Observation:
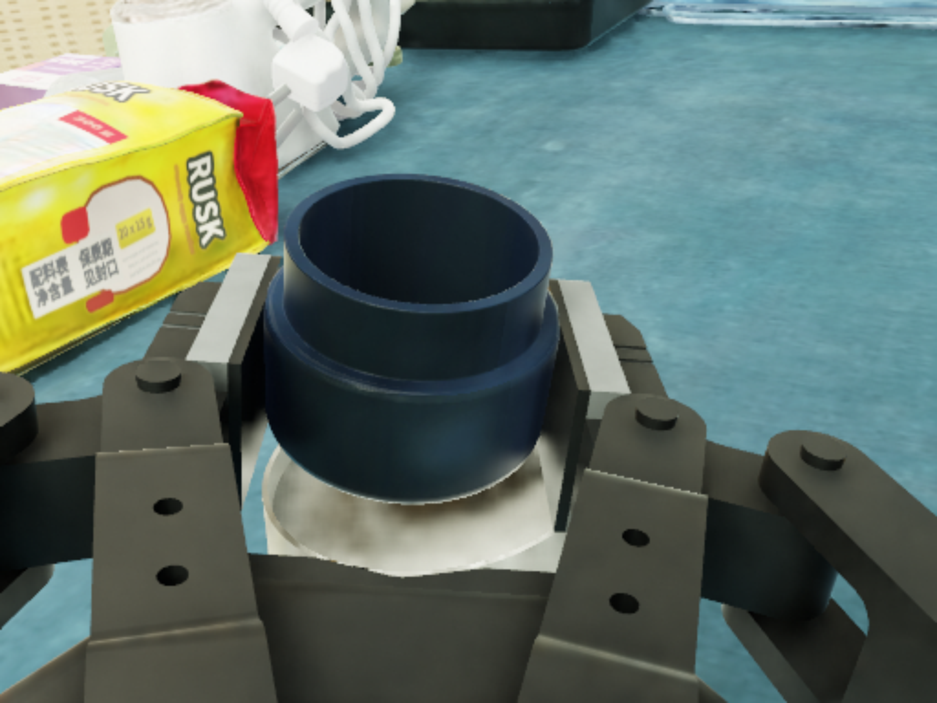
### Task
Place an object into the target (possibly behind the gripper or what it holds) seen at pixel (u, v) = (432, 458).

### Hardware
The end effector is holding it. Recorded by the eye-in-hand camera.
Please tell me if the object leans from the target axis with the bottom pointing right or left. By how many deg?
10° left
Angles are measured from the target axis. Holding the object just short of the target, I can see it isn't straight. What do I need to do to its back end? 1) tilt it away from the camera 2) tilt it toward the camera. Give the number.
1
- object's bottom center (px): (405, 411)
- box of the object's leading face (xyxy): [266, 332, 539, 510]
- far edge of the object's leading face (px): (397, 332)
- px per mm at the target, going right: 6.4
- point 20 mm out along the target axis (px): (417, 347)
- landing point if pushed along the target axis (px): (412, 460)
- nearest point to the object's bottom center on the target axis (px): (425, 409)
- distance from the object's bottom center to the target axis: 3 mm
